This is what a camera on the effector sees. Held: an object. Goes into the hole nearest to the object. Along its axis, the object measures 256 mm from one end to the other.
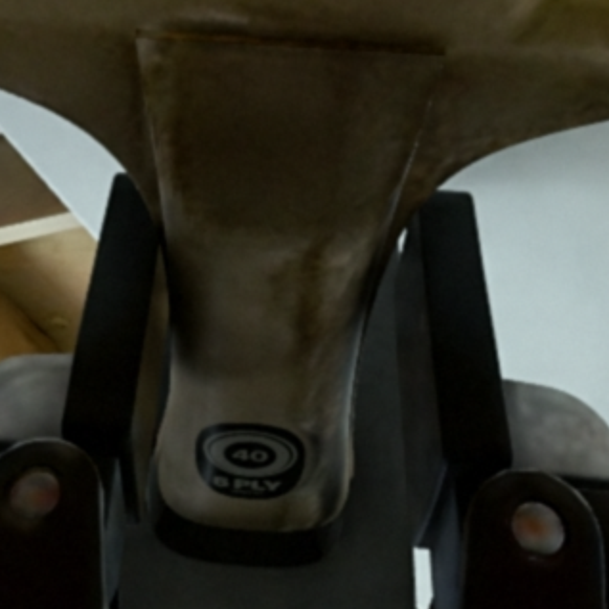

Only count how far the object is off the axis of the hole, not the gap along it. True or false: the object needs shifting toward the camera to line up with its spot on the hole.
True

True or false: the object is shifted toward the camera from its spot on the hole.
False

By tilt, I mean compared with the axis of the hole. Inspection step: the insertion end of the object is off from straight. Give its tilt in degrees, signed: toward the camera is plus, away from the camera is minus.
-2°

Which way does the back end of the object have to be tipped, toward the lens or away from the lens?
Away from the lens
